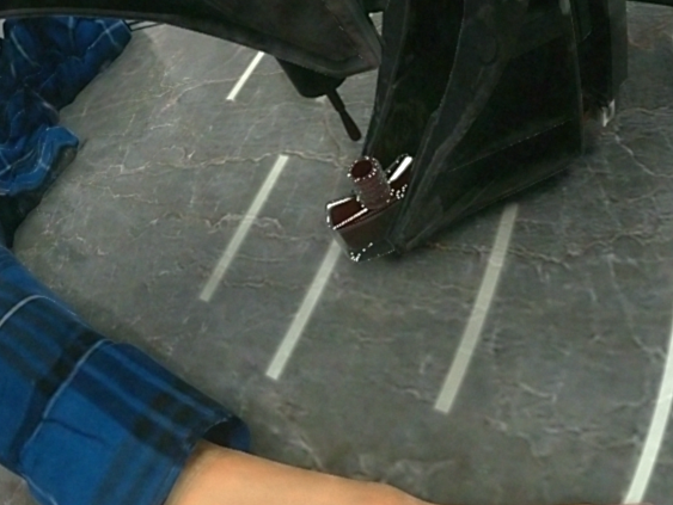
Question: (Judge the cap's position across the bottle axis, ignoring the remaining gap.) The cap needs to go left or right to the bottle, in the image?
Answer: Left
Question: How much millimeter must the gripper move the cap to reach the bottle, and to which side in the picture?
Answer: 3.2 mm to the left
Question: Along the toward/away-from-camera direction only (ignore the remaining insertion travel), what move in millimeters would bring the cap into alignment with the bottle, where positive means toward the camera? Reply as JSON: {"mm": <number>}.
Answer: {"mm": -1.3}
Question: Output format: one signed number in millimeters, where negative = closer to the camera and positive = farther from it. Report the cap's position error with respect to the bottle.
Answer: -1.3
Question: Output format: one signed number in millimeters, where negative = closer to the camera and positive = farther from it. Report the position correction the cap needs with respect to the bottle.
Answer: 1.3
